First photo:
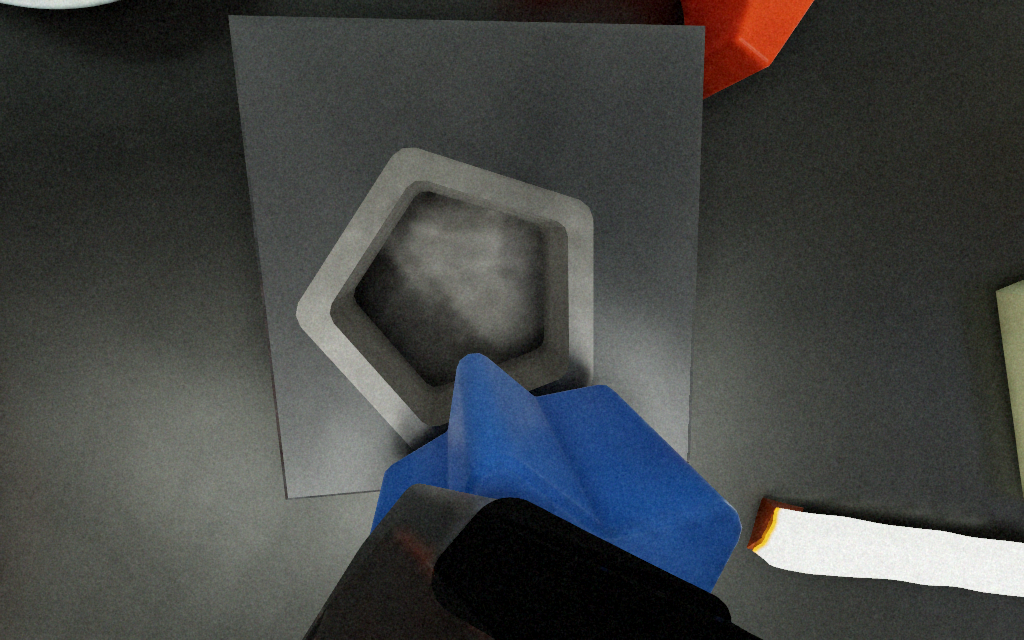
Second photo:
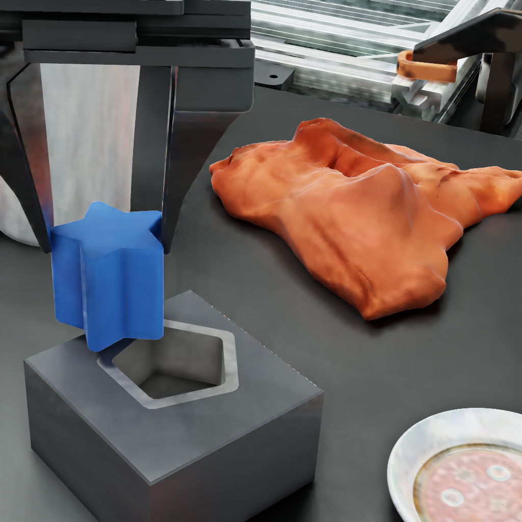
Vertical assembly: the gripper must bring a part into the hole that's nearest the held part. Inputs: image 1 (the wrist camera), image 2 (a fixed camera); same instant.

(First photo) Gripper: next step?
Shift the part 1 mm to the left and 29 mm toward the viewer. Then slide it straight in.
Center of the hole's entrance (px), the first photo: [463, 306]
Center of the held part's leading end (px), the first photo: [512, 466]
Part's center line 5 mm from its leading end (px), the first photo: [516, 480]
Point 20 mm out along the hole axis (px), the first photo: [468, 328]
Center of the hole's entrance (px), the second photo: [173, 360]
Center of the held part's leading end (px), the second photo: [114, 318]
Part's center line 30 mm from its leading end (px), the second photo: [112, 252]
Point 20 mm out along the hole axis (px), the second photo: [173, 317]
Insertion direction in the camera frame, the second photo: [-0.05, 0.84, 0.55]
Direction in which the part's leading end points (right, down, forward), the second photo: [-0.05, 0.84, 0.54]
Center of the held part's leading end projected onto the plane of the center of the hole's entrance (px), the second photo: [115, 330]
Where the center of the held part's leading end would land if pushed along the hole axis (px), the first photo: [508, 452]
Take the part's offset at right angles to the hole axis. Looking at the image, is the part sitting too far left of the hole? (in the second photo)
Yes
